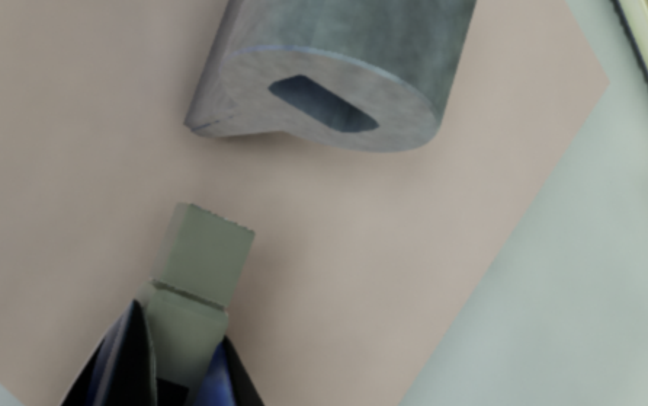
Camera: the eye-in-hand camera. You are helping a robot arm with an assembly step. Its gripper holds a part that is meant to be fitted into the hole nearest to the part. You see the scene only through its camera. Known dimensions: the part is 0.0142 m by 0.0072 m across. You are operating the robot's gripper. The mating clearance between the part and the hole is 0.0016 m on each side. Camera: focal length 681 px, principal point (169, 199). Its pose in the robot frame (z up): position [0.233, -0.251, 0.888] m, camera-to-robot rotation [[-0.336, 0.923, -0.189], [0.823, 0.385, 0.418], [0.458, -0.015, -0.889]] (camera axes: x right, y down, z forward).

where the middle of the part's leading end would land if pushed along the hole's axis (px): (262, 86)
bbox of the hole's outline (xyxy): [269, 74, 379, 132]
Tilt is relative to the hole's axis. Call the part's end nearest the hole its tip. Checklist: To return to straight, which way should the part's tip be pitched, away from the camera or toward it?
The tip should be pitched 5° away from the camera.
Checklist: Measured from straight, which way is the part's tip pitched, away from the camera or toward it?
The tip is pitched 5° toward the camera.
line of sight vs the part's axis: 84°
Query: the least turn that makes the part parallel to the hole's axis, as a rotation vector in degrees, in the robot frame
[0, -5, -1]
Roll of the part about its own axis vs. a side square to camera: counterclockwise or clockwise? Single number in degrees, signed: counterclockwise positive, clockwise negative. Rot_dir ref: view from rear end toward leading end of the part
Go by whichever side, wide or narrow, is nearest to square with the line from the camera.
-27
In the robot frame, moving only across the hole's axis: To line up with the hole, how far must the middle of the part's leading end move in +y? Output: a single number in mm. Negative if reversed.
+8.5
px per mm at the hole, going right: 6.7
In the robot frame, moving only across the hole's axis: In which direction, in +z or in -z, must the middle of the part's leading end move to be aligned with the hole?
+z
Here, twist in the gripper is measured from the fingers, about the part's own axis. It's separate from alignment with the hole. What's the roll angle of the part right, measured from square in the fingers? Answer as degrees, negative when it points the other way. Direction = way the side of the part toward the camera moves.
+1
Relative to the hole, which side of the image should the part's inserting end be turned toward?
Left
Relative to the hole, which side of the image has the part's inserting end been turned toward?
Right
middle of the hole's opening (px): (323, 106)
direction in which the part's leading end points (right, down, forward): [0.36, -0.93, 0.10]
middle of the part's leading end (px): (217, 216)
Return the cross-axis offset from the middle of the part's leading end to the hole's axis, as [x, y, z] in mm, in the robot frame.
[0.0, 8.5, 4.8]
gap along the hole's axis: 21.3 mm
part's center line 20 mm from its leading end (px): (167, 345)
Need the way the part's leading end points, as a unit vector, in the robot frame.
[-1.00, -0.02, 0.09]
